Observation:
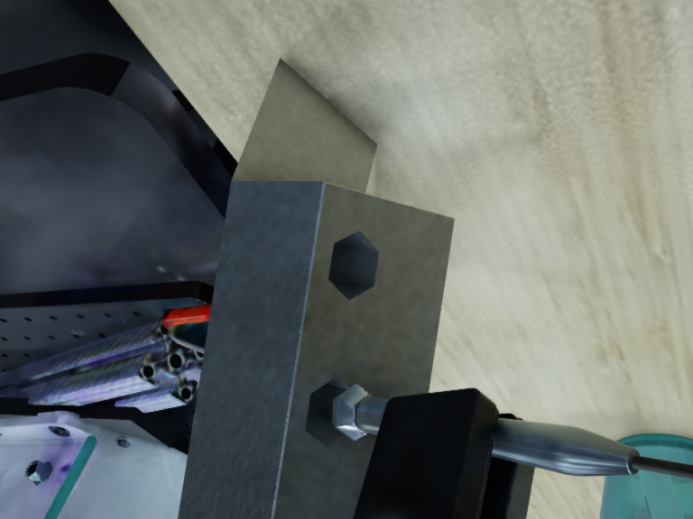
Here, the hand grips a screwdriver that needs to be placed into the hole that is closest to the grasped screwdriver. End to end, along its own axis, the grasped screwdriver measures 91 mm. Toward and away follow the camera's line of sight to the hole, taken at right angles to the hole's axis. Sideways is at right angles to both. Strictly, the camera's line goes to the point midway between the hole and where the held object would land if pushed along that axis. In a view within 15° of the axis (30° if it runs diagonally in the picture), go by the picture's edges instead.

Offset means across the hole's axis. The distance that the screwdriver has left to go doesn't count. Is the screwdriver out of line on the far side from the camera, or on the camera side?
On the camera side, 2.6 mm.
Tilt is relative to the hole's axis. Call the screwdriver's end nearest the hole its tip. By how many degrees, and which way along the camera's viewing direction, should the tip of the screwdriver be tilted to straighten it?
8° toward the camera
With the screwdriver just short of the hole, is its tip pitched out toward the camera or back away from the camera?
Back away from the camera
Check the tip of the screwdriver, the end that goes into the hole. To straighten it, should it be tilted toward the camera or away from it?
Toward the camera
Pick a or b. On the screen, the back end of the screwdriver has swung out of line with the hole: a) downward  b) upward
b
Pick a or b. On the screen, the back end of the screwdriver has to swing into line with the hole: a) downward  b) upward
a
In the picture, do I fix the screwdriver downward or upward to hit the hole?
Fix it downward in the picture.
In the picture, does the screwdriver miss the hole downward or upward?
It misses upward in the picture.
